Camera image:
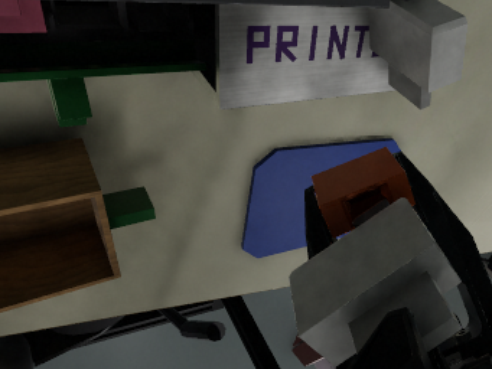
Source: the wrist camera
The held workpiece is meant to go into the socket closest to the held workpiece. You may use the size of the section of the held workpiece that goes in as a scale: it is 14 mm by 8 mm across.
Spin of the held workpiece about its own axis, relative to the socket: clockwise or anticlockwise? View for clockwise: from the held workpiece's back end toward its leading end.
anticlockwise
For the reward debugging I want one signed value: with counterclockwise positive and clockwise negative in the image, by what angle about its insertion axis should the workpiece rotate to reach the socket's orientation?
-13.7°
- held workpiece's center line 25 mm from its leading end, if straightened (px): (388, 249)
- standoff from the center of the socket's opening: 2.1 mm
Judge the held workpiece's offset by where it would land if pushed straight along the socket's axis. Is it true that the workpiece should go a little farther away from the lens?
No
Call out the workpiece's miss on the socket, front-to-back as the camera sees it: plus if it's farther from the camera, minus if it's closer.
+2.3 mm
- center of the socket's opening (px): (369, 205)
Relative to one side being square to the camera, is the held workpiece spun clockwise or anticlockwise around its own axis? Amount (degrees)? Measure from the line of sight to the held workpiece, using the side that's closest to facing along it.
anticlockwise, 9.7 degrees
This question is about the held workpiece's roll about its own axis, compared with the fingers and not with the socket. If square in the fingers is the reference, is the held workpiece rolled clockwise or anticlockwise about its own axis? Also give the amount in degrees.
clockwise, 0.5 degrees
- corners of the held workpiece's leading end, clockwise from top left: (352, 217), (382, 197), (391, 209), (362, 229)
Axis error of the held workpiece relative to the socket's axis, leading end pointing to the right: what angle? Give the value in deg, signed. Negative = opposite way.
-1.3
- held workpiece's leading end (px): (372, 213)
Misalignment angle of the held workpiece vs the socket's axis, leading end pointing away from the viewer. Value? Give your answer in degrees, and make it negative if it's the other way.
-6.5
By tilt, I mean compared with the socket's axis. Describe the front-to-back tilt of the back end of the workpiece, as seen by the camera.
Leaning away from the camera
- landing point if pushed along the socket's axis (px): (371, 210)
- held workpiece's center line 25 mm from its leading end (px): (393, 255)
